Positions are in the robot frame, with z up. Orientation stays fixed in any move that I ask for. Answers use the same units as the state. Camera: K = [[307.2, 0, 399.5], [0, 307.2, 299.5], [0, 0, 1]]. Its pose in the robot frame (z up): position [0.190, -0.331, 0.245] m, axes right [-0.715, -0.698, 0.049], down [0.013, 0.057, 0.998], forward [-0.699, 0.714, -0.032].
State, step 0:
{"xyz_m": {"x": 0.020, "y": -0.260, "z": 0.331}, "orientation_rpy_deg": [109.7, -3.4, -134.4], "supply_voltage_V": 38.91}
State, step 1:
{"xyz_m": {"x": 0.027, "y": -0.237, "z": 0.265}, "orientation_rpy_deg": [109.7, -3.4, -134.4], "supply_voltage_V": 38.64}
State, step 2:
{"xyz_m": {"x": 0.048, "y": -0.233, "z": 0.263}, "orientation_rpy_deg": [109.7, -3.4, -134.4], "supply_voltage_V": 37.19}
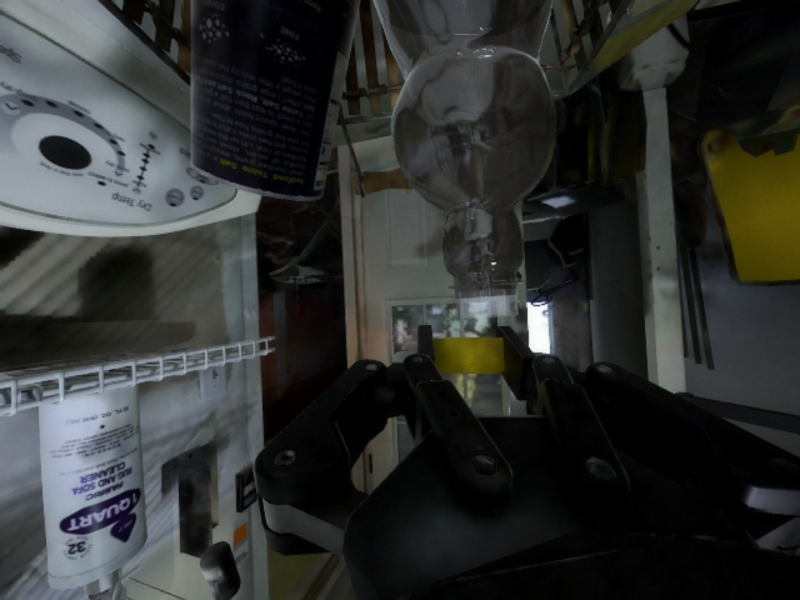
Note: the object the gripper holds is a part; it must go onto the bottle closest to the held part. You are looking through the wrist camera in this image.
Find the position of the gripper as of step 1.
{"x": 0.027, "y": -0.237, "z": 0.265}
